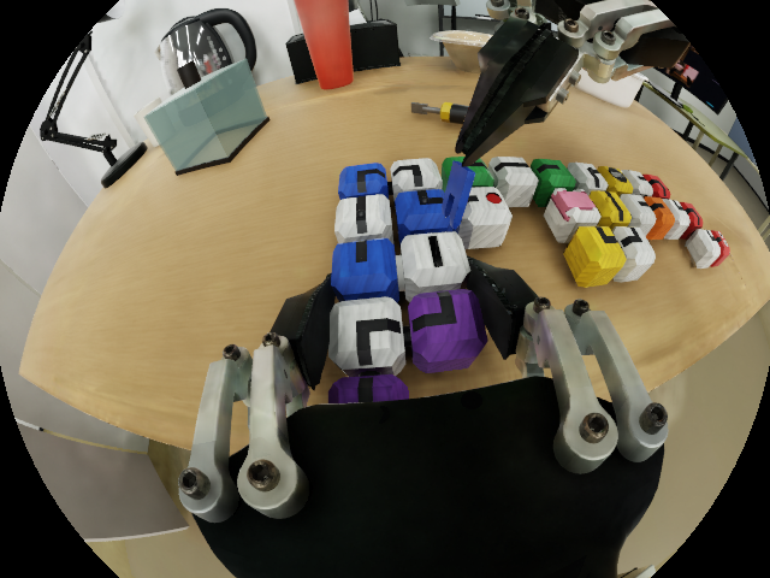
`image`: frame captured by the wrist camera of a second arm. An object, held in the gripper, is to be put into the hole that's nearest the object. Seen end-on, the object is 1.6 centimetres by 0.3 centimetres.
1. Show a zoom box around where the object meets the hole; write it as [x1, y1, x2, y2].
[360, 140, 520, 300]
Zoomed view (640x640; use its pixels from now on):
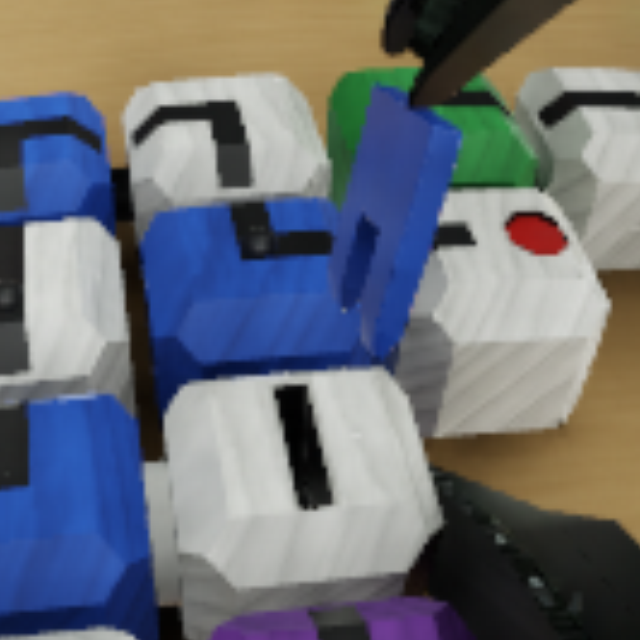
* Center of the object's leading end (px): [355, 326]
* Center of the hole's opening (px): [303, 440]
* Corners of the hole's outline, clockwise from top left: [272, 384], [307, 381], [335, 501], [298, 505]
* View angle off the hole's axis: 39°
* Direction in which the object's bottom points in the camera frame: [-0.15, 0.78, 0.61]
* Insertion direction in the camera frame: [0.09, 0.51, 0.85]
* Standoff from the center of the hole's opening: 17.0 mm
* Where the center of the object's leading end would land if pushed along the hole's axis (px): [341, 438]
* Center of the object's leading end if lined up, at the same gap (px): [312, 329]
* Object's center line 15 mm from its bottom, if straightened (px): [369, 204]
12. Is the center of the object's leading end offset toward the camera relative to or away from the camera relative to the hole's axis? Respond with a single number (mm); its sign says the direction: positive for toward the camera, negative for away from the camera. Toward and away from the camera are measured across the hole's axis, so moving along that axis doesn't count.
-1.0
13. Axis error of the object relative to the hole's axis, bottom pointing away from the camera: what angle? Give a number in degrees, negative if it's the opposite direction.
-23
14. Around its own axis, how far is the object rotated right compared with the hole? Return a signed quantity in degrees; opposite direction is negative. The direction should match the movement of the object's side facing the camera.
1
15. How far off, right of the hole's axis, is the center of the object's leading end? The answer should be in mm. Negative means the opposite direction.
4.1
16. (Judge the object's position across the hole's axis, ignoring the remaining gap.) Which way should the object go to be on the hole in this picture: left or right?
left
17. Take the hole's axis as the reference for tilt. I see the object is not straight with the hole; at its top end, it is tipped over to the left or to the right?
It is tipped to the right.
